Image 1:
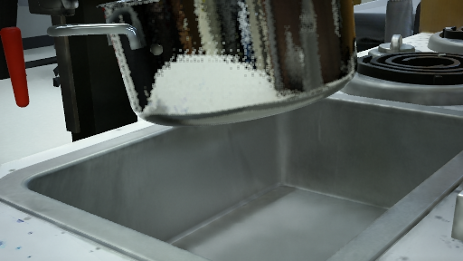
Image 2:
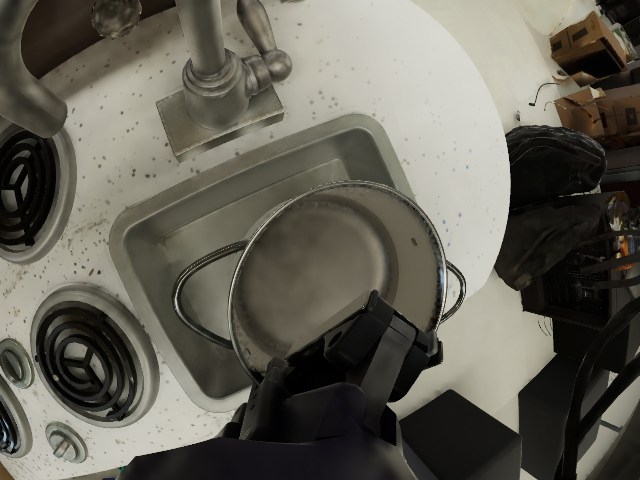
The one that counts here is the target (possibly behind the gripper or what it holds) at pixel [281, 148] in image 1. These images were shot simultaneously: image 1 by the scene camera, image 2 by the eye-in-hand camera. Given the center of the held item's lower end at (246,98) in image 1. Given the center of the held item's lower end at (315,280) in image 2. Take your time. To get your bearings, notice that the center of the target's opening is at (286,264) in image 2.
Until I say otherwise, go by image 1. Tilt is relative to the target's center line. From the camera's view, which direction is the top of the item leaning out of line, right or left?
Left
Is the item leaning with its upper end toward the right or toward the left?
Its upper end is leaning toward the left.
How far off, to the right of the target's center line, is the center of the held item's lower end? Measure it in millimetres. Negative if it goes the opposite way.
-18.6
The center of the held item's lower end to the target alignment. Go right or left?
right
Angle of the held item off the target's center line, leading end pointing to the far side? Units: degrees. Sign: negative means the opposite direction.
-1
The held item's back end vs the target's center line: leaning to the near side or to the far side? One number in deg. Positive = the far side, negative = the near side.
1
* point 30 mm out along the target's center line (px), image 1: (281,94)
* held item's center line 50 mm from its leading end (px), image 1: (228,3)
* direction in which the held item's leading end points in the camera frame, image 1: [0.18, 0.95, 0.25]
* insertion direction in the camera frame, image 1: [0.03, 0.96, 0.29]
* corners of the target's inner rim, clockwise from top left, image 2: (118,233), (367,123), (434,285), (210,403)
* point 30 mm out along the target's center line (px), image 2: (292,268)
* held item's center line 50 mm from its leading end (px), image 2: (347,301)
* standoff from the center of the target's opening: 28.3 mm
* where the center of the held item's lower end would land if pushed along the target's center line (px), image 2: (307,274)
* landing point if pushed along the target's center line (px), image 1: (247,149)
